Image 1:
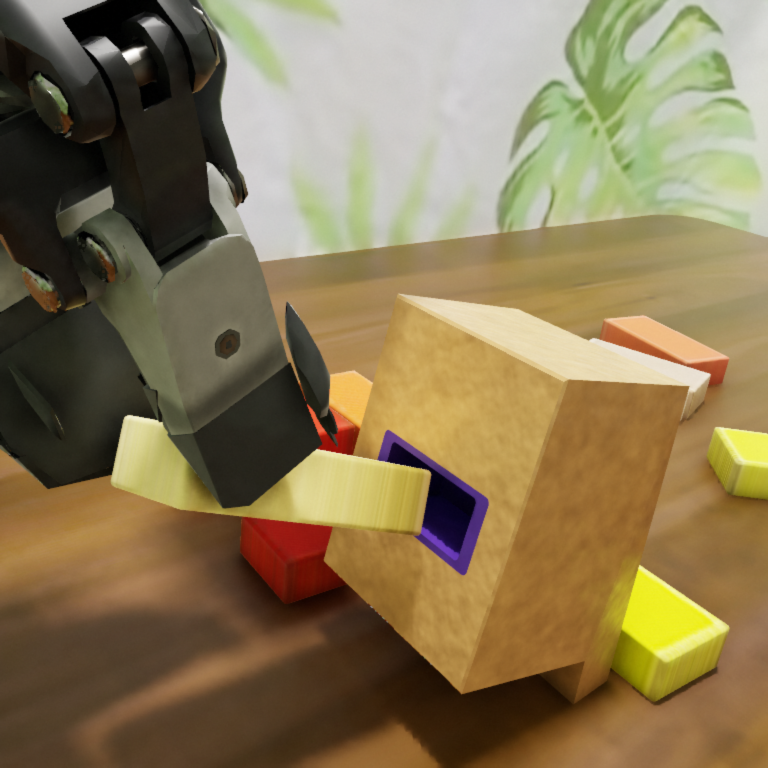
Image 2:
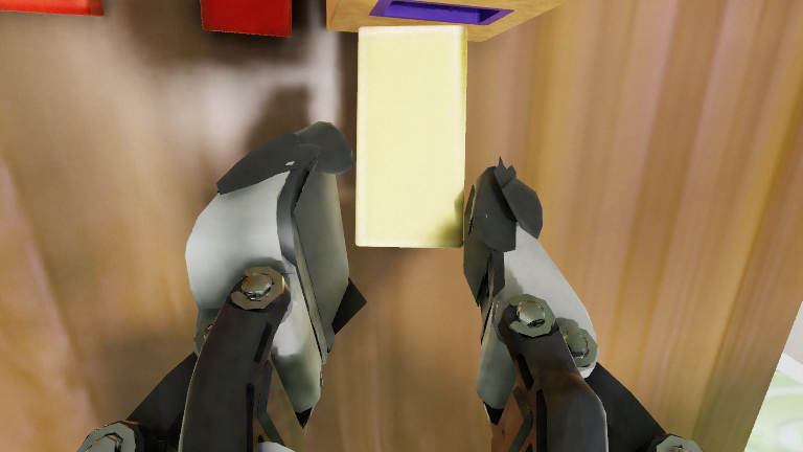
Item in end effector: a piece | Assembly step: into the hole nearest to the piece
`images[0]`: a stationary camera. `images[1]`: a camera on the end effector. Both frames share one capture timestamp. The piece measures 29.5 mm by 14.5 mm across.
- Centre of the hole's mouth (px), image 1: (423, 498)
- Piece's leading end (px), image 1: (384, 493)
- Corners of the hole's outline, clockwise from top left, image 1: (393, 440), (476, 499), (456, 562), (376, 497)
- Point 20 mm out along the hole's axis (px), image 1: (354, 503)
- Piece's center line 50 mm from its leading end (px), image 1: (194, 465)
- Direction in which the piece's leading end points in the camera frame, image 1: [0.74, 0.19, 0.65]
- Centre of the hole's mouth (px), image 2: (439, 12)
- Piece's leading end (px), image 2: (413, 34)
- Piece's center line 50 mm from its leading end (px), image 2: (410, 211)
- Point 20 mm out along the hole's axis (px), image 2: (437, 87)
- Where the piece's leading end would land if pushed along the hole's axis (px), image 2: (414, 12)
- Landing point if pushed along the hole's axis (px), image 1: (403, 492)
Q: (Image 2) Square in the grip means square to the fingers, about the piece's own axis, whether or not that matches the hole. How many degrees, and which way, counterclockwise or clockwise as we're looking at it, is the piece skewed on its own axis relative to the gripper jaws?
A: 3 degrees counterclockwise
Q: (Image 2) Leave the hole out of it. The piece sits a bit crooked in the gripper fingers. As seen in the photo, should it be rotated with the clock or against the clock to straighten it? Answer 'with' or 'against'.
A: with
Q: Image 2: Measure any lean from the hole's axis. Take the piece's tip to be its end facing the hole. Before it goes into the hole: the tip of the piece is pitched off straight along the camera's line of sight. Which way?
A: Away from the lens
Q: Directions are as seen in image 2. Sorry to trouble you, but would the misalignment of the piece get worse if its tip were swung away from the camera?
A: Yes
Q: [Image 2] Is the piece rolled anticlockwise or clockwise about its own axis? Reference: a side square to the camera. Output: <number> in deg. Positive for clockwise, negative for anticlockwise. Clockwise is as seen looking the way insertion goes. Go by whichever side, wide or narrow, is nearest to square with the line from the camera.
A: -4
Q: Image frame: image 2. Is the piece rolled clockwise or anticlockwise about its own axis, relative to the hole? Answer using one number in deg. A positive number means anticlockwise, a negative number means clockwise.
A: +19
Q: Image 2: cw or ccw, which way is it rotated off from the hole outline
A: ccw
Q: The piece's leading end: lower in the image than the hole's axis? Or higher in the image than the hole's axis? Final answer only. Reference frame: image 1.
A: Higher
